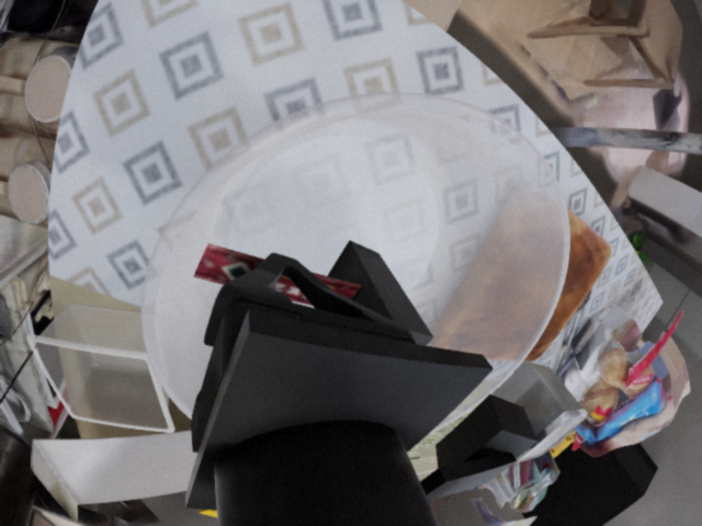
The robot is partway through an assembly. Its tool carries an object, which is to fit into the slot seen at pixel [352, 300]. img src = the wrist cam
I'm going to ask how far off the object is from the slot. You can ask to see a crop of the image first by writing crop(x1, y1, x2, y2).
crop(120, 140, 410, 430)
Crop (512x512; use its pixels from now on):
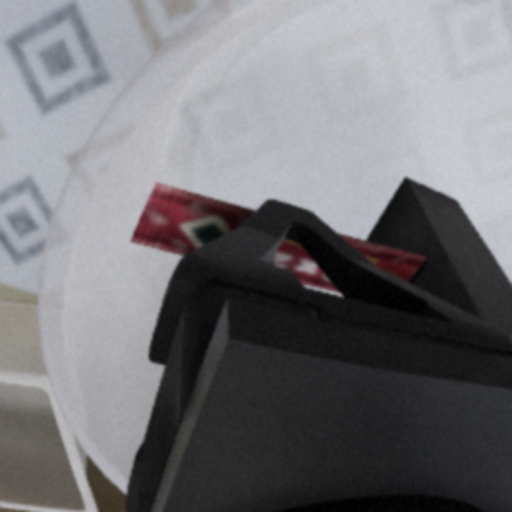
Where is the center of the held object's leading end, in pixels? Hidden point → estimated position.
(407, 281)
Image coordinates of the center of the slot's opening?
(411, 283)
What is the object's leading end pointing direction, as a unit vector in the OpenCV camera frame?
[0.84, 0.25, 0.49]
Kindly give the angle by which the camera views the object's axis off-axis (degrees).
59°
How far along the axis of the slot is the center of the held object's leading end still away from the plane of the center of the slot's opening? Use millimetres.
8.0 mm
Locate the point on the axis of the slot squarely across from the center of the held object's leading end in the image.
(392, 277)
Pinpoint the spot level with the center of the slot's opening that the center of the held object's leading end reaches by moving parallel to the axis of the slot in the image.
(426, 288)
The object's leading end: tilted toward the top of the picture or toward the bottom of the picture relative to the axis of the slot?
up
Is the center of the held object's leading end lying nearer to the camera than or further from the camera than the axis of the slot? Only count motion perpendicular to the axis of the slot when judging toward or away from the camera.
nearer
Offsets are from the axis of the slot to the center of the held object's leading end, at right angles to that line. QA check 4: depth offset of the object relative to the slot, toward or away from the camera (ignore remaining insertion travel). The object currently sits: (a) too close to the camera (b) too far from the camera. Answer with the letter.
a
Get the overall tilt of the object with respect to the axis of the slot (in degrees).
5°
